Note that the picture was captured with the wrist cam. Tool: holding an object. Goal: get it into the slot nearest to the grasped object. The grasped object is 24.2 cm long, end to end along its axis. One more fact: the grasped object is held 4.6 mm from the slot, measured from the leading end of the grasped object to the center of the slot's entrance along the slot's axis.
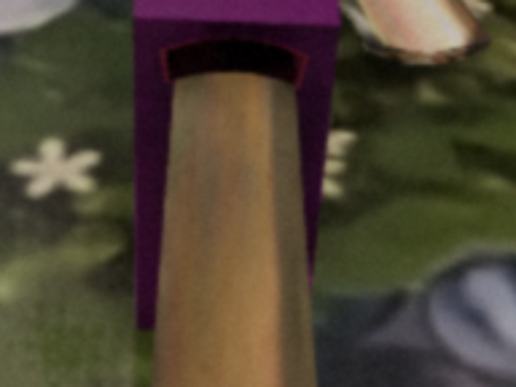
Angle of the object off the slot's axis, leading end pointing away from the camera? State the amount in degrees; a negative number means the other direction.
5

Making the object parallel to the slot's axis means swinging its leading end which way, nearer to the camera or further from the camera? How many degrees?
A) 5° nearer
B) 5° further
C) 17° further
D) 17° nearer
A

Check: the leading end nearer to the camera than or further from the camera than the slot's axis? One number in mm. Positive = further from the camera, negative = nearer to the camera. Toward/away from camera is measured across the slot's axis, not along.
2.8

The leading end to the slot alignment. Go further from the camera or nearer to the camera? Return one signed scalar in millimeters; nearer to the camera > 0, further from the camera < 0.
2.8
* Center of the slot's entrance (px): (234, 61)
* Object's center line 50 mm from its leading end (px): (234, 257)
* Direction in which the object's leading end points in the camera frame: [-0.03, -0.56, 0.83]
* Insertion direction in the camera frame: [-0.03, -0.63, 0.78]
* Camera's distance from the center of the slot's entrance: 24.0 cm
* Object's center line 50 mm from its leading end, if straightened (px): (233, 279)
